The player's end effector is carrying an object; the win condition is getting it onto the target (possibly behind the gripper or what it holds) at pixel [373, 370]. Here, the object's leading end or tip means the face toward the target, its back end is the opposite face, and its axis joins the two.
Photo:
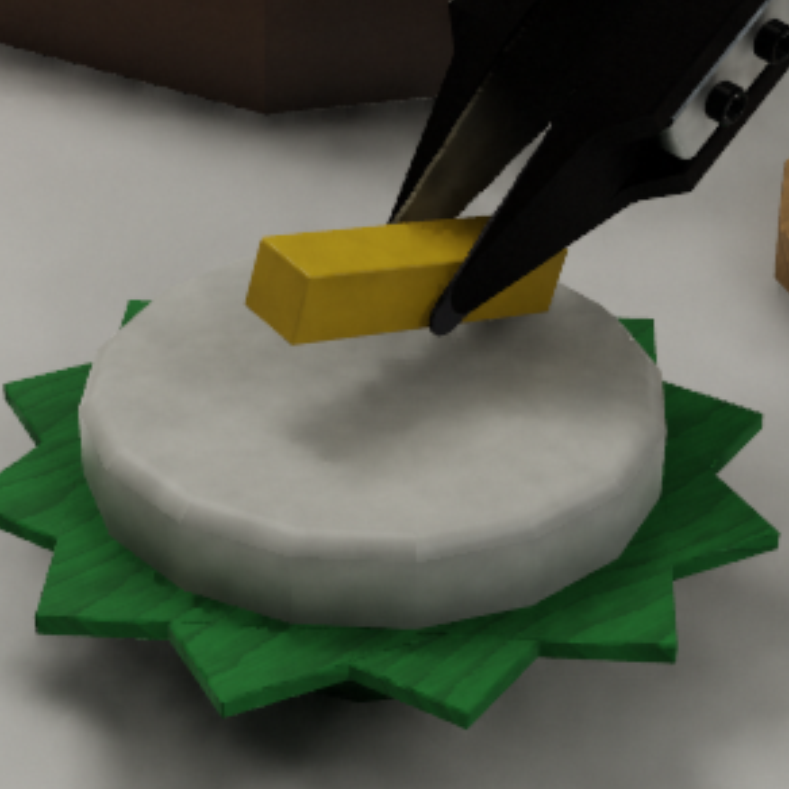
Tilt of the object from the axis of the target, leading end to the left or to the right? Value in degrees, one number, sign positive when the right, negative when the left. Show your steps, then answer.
Leading end at (400, 310)
10 mm back along its center line: (420, 241)
If it were straight, that would be at (401, 241)
The difference has a component of 18.7 px to the right
At about 7.86 px/mm, that's 18.7 / 7.86 = 2.4 mm
Its back end leans asin(2.4 / 10) = 14° that way, so its leading end points to the left
So: -14

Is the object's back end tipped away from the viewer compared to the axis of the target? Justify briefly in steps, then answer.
If it were straight, the object would be seen about 60° from end-on
It's seen about 65° from end-on
Its back end leans 65 - 60 = 5° away from the viewer, so its leading end points toward the viewer
So: Yes

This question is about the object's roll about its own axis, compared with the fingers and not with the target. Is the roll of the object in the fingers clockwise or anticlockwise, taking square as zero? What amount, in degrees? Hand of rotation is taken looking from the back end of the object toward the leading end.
Clockwise, 8°

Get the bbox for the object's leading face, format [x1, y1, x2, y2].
[240, 275, 550, 348]

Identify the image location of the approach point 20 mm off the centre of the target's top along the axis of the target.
(374, 235)

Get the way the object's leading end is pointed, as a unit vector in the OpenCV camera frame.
[-0.23, 0.84, 0.49]

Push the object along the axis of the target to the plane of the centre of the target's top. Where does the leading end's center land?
(399, 365)
